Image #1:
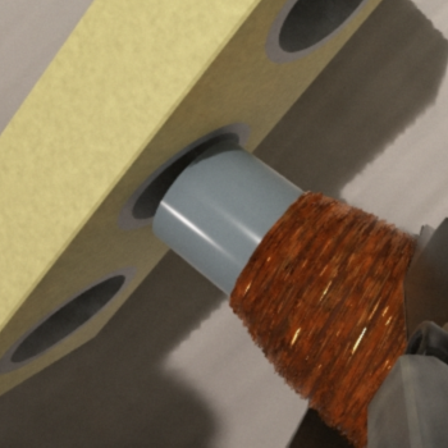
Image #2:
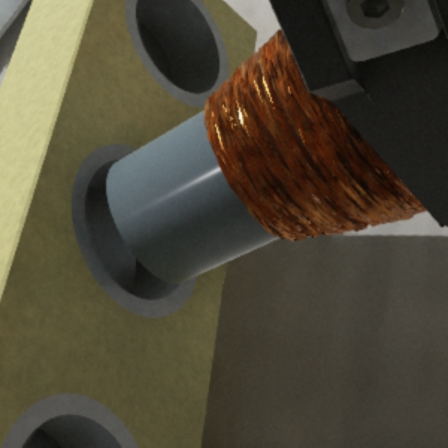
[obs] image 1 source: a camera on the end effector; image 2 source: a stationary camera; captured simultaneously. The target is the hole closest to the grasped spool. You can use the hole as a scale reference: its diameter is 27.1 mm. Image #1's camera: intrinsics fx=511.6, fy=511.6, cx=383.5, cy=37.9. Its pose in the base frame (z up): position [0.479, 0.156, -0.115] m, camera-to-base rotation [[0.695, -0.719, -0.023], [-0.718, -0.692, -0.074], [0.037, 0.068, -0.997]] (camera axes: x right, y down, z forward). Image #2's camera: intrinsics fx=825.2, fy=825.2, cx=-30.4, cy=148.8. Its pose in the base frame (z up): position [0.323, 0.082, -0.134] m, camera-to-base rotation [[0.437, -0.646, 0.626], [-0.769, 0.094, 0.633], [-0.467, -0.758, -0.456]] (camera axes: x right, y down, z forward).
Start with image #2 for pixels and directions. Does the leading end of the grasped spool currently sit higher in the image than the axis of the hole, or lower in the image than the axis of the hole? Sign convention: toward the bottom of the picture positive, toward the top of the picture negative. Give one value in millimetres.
-1
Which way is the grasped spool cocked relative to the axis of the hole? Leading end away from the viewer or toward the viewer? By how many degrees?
toward, 11°
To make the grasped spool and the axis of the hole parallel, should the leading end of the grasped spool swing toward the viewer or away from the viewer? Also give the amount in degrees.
away, 11°
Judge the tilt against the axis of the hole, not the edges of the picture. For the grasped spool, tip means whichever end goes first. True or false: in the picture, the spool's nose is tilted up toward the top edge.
False
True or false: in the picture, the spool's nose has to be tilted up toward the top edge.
True
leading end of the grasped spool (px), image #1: [198, 187]
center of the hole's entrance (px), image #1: [189, 175]
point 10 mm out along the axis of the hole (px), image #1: [216, 209]
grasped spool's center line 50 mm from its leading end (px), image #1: [384, 331]
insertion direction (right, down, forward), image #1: [-0.69, -0.68, 0.25]
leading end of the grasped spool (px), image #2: [151, 220]
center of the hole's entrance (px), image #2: [138, 227]
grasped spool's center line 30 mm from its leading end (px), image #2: [297, 144]
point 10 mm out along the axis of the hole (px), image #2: [179, 213]
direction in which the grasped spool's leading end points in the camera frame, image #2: [-0.66, 0.46, 0.59]
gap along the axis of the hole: 4 mm
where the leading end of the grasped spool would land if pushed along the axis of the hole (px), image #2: [136, 225]
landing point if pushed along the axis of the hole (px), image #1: [188, 175]
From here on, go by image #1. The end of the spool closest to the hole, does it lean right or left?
It leans left.
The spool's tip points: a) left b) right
a
